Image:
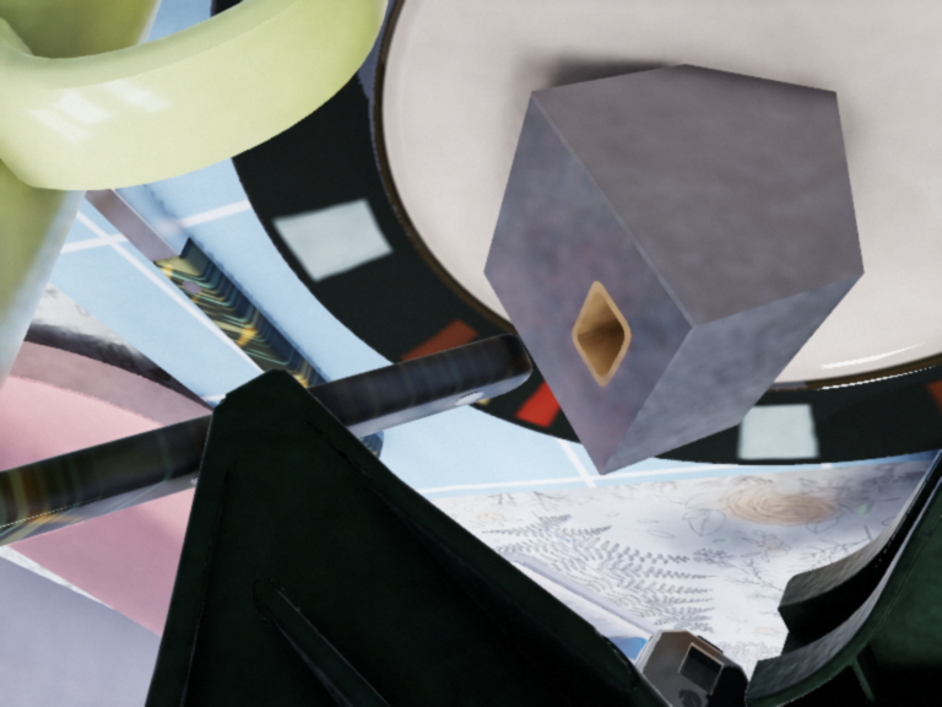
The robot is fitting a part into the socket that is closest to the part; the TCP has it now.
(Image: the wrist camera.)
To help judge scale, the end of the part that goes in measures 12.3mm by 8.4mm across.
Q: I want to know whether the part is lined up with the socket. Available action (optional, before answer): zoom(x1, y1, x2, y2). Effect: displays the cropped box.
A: zoom(270, 120, 700, 550)
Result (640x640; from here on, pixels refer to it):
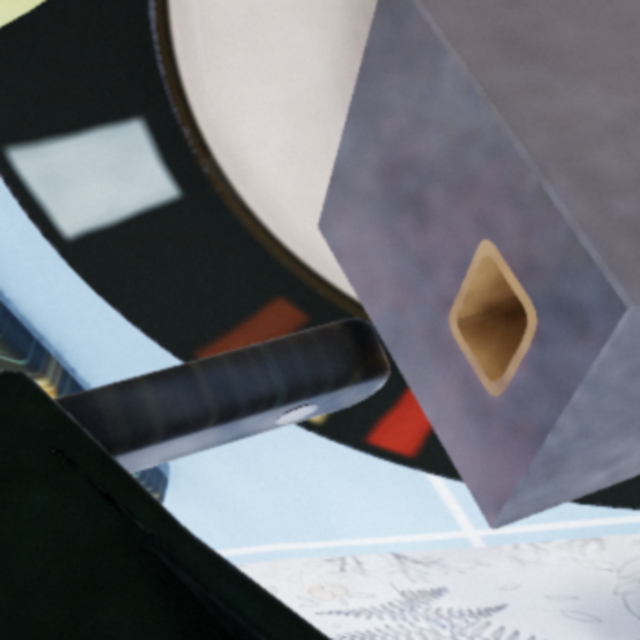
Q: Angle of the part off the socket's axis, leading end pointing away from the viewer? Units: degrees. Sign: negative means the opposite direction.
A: 3
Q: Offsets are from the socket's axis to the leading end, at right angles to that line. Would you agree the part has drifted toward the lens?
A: No
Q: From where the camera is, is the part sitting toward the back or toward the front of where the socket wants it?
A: back
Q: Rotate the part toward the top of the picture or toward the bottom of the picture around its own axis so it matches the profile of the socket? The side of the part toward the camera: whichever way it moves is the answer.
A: Up
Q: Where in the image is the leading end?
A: (375, 355)
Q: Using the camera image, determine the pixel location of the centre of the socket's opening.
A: (491, 321)
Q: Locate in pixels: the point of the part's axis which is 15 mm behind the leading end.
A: (268, 386)
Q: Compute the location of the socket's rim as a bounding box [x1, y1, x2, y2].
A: [453, 248, 532, 390]
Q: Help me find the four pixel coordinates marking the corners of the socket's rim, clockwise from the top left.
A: (486, 248), (532, 320), (495, 390), (453, 322)
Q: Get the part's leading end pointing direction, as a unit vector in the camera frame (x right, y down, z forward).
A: [0.88, -0.24, 0.41]
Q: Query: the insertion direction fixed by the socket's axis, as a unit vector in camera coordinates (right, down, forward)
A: [0.89, -0.27, 0.36]
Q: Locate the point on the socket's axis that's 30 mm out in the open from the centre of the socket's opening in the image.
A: (259, 392)
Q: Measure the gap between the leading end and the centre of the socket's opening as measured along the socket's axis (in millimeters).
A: 9.4
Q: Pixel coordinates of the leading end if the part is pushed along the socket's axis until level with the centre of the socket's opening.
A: (440, 335)
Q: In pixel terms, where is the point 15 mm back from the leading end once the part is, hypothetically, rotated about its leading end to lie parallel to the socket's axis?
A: (266, 389)
